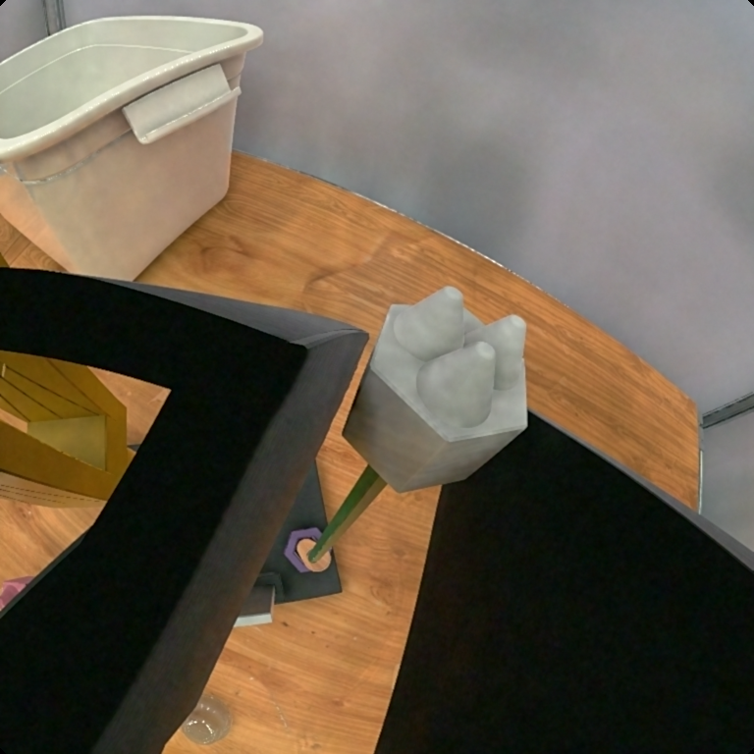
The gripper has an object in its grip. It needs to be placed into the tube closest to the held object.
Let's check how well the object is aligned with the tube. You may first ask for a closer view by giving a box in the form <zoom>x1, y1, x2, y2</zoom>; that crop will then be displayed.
<zoom>260, 520, 360, 620</zoom>
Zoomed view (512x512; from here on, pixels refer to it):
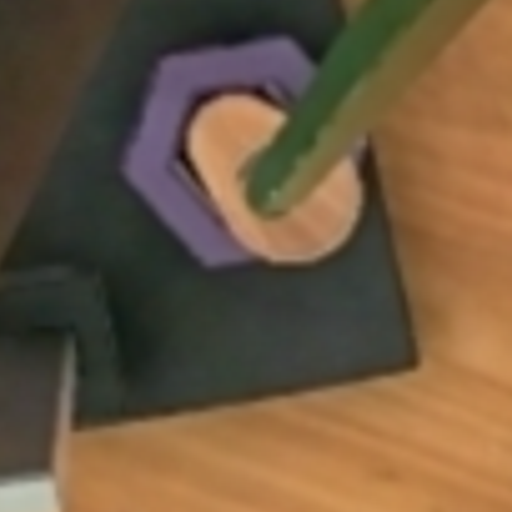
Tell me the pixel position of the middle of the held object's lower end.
(266, 198)
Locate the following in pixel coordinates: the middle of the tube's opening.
(290, 194)
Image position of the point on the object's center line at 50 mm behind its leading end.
(355, 86)
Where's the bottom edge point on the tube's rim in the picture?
(290, 251)
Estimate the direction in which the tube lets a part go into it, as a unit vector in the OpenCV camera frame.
[-0.25, 0.39, 0.89]
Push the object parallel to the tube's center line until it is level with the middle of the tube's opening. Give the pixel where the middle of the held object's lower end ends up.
(263, 194)
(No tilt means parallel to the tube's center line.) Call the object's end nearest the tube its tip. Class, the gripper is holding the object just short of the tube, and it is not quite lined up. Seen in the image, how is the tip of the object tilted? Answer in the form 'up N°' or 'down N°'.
down 14°
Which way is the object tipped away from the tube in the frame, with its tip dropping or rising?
dropping
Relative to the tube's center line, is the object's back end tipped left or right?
Right
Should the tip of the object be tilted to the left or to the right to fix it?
The tip should be tilted to the right.
